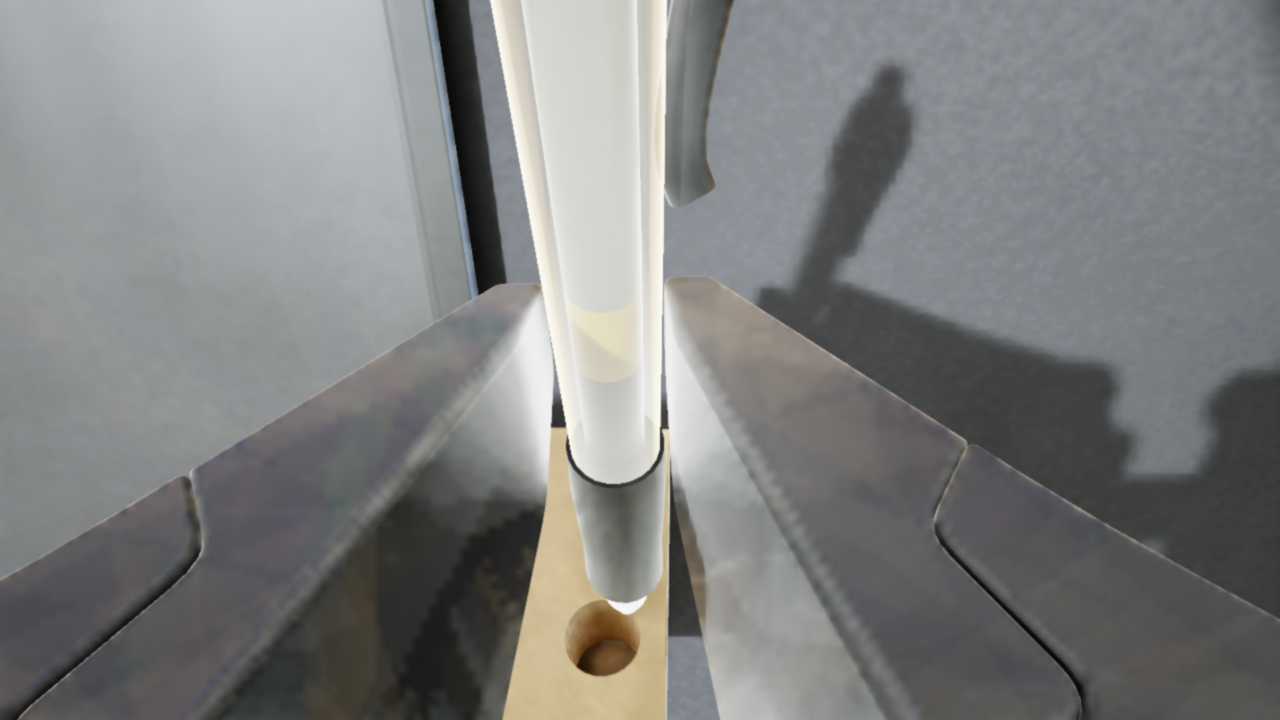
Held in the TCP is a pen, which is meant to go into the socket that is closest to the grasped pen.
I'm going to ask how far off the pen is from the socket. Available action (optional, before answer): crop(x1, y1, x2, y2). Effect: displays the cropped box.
crop(510, 450, 780, 720)
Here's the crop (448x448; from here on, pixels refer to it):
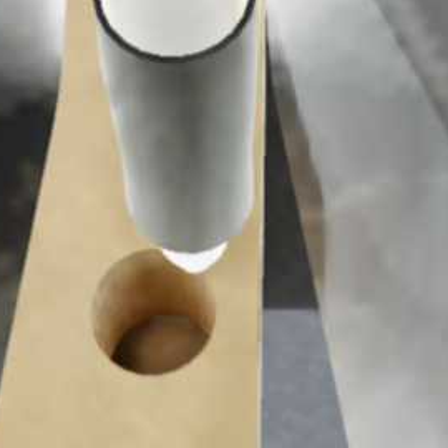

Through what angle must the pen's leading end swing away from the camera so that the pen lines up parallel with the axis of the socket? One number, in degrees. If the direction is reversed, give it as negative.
-4

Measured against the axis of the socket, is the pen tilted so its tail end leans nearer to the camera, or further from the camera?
Nearer

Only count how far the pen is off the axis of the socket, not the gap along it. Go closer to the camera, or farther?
Closer.

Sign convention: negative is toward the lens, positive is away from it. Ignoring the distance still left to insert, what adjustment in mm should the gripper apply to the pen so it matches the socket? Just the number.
-2.7

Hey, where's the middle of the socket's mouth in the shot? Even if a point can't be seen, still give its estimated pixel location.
(153, 310)

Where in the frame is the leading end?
(194, 254)

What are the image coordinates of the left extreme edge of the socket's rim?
(90, 321)

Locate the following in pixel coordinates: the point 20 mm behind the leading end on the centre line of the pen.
(188, 182)

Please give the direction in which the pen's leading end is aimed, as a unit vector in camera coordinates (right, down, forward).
[0.01, 0.57, 0.82]

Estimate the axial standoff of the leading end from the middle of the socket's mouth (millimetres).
6.0

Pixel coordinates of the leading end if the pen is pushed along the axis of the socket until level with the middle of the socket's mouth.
(197, 276)

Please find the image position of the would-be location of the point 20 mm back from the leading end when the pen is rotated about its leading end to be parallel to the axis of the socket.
(185, 169)
